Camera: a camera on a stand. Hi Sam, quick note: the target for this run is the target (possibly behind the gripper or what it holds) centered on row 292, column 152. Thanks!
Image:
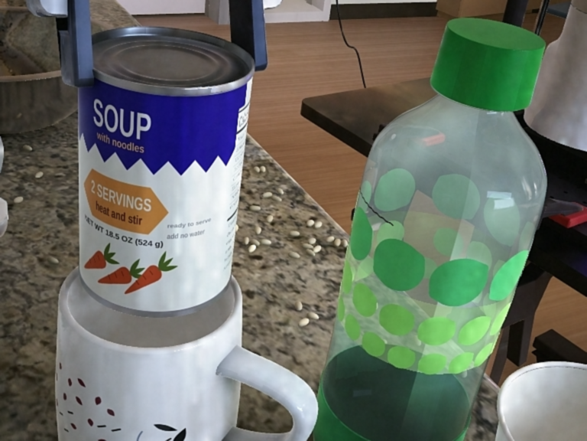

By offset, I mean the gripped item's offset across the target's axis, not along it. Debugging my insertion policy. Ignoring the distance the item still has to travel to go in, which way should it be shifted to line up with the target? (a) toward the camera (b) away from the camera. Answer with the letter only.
a
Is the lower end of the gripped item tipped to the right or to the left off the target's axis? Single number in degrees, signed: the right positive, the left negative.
-1.0
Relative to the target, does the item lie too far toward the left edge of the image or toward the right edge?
It lies too far toward the right edge.
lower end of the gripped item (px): x=156, y=271
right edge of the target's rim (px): x=235, y=293
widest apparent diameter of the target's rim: 169 px
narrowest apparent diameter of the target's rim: 99 px
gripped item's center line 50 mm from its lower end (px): x=160, y=183
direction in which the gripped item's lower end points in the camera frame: [-0.13, 0.85, 0.51]
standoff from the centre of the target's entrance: 6.3 mm
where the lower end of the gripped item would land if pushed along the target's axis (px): x=156, y=281
